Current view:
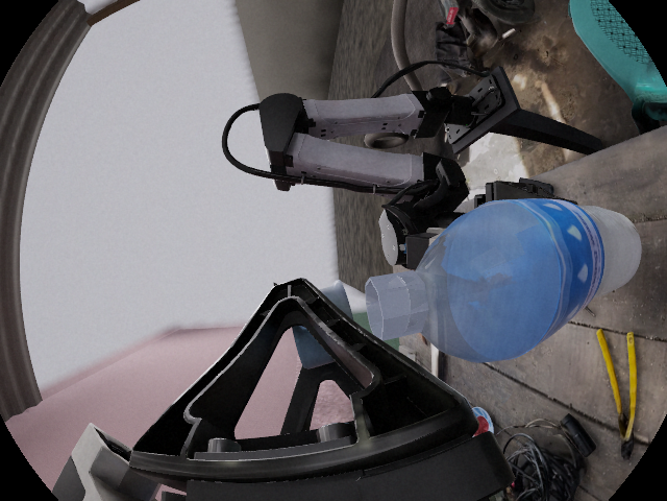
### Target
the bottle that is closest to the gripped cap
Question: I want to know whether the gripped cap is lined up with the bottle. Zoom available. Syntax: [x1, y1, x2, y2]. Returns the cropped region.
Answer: [280, 260, 430, 410]
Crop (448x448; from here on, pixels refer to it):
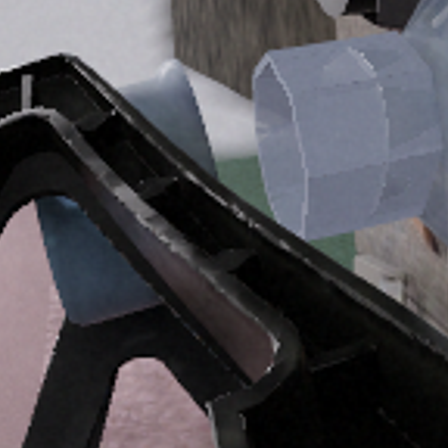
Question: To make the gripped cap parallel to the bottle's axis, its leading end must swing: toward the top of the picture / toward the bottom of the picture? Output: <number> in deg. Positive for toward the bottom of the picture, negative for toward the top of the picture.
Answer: 5
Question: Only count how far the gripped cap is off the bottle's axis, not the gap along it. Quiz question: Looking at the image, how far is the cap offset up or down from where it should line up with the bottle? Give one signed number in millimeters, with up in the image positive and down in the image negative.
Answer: -2.1 mm
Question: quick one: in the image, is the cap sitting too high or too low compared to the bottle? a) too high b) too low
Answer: b
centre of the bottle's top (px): (276, 150)
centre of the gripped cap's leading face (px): (200, 177)
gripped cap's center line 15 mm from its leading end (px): (92, 201)
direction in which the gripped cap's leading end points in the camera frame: [0.97, -0.20, 0.12]
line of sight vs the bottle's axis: 77°
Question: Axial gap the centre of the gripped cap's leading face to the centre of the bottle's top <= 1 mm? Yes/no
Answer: no
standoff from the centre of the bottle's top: 11.4 mm
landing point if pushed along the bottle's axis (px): (282, 164)
